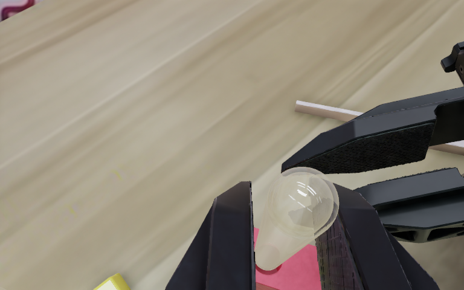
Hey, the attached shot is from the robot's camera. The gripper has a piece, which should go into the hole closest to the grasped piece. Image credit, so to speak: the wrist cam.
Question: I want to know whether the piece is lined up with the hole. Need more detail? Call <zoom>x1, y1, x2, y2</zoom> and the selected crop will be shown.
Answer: <zoom>220, 180, 330, 290</zoom>
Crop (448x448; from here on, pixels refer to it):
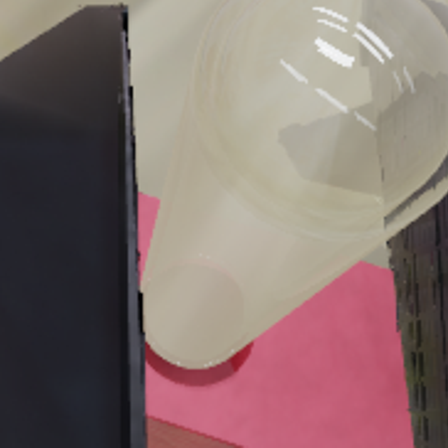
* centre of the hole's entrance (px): (194, 324)
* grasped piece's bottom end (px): (194, 308)
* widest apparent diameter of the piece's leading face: 119 px
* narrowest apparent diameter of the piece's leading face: 114 px
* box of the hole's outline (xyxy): [132, 264, 255, 386]
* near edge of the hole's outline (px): (180, 384)
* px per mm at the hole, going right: 7.6
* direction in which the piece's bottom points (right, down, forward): [0.04, 0.33, 0.94]
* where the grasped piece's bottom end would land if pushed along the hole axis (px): (192, 319)
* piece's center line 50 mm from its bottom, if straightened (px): (226, 160)
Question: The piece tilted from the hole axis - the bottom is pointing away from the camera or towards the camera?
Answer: away
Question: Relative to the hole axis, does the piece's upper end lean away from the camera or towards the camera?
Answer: towards
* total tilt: 13 degrees
